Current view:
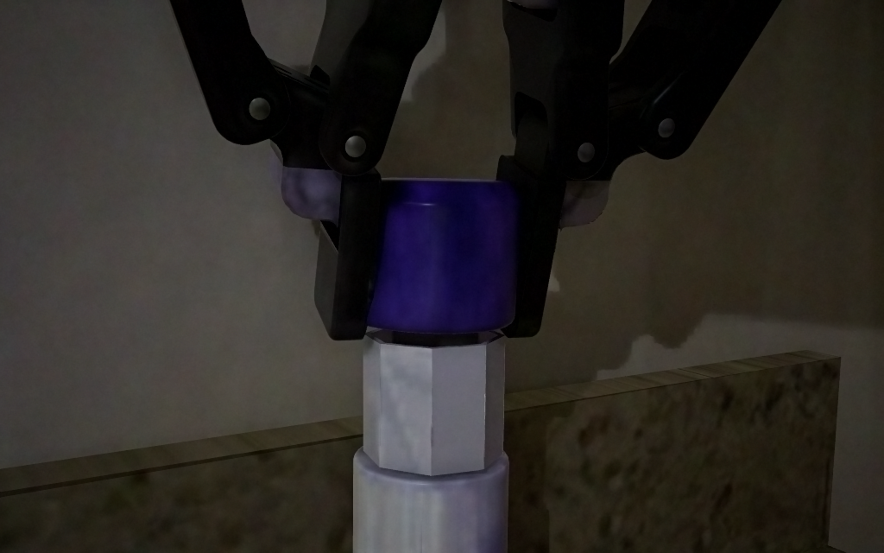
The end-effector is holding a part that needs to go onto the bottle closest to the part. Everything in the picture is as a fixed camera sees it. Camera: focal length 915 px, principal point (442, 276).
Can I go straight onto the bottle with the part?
Yes. It's lined up and straight, so guide it straight on.
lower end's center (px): (432, 321)
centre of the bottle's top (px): (433, 334)
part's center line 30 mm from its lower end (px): (435, 185)
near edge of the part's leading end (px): (432, 335)
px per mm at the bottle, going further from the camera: 0.8
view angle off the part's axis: 81°
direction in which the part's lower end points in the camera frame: [-0.02, 0.99, 0.11]
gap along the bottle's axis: 3 mm
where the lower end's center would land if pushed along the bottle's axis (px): (432, 334)
